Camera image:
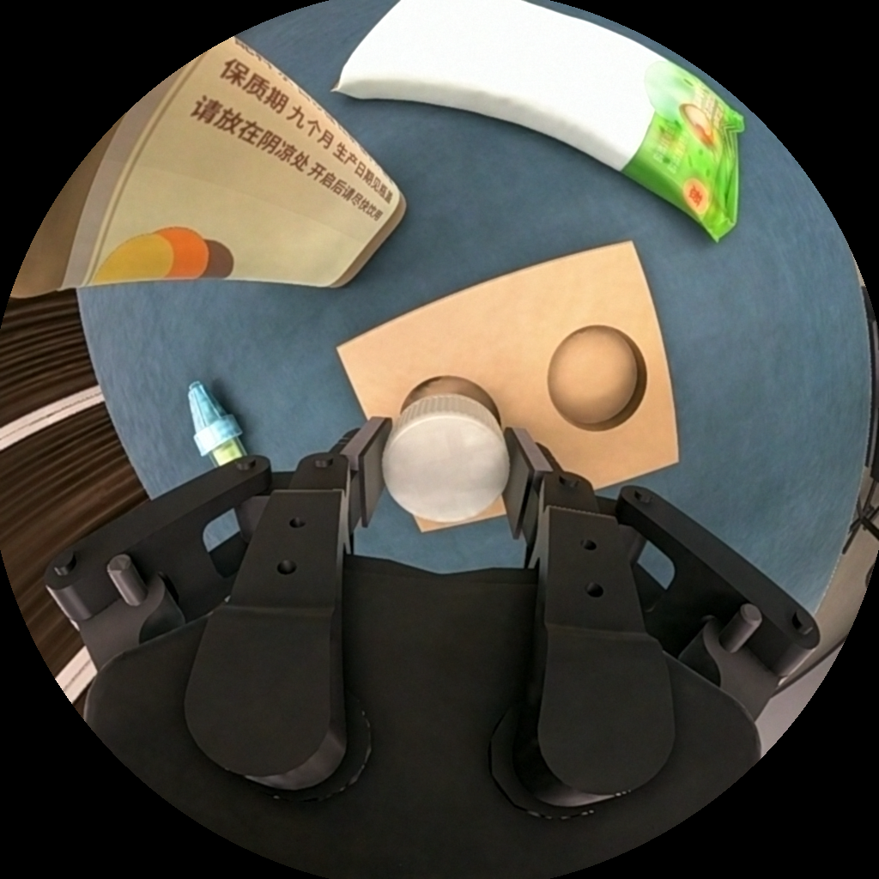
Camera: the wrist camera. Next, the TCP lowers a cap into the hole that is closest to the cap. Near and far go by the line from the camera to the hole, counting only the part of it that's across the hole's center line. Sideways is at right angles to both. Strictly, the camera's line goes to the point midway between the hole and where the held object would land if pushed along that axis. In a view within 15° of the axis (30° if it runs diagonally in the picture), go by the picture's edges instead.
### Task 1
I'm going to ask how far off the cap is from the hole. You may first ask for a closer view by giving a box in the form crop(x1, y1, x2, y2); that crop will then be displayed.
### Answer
crop(360, 300, 580, 520)
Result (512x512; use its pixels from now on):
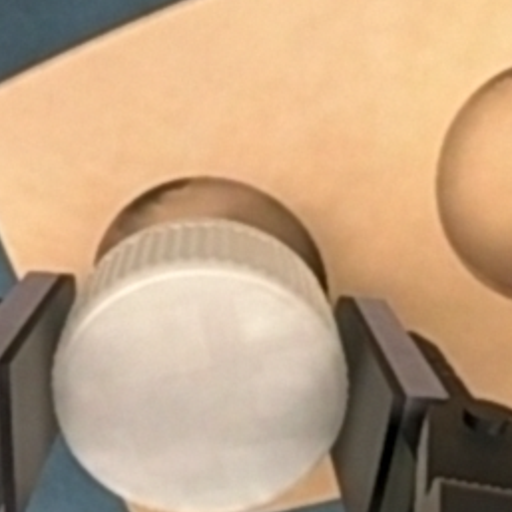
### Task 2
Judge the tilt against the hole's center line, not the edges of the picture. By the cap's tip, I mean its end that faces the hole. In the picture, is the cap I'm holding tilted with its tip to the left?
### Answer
Yes
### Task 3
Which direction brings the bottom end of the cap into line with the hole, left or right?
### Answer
Left
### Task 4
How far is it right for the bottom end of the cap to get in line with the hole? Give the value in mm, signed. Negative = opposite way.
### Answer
-3
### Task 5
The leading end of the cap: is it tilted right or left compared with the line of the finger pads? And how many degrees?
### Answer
Left, 1 degree
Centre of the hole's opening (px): (207, 295)
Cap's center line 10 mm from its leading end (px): (200, 374)
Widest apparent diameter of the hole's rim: 239 px
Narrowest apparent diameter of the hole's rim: 222 px
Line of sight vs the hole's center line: 21 degrees
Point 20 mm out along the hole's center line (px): (186, 337)
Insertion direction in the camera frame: [0.19, -0.36, 0.91]
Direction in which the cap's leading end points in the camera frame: [0.04, -0.41, 0.91]
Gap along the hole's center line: 20 mm
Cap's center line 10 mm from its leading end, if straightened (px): (189, 371)
